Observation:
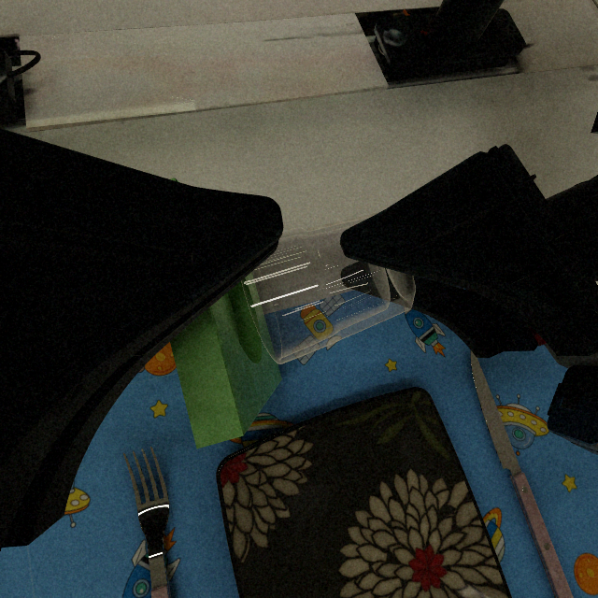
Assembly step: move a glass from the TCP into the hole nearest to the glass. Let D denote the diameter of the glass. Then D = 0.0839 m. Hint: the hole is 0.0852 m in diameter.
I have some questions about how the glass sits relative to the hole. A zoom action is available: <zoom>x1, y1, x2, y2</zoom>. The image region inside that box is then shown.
<zoom>150, 170, 380, 400</zoom>
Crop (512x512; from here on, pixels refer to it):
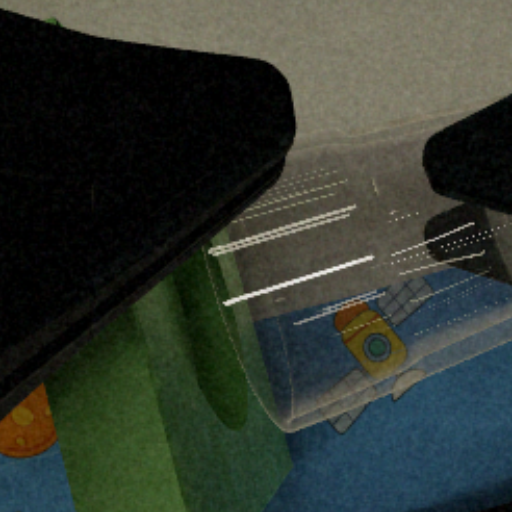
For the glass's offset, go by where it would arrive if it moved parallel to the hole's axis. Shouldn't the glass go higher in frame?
Yes
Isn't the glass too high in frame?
No
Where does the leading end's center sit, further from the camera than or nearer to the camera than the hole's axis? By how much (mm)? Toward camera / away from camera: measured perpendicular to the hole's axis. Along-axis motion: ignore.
Hard to tell from this view: probably between 7.0 mm nearer and 6.0 mm further. I'd look again from closer, or from another side.
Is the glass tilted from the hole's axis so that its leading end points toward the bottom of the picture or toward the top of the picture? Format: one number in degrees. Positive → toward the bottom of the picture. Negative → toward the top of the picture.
+1
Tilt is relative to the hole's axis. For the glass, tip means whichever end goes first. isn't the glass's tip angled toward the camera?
no
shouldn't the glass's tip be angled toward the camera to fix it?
yes
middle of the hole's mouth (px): [202, 292]
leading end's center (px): [247, 295]
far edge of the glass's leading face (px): [268, 288]
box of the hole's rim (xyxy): [144, 154, 247, 430]
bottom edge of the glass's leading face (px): [291, 429]
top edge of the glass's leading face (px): [203, 161]
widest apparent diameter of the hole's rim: 288 px
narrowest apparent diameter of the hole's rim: 63 px
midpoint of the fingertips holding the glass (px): [441, 239]
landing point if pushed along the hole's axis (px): [205, 308]
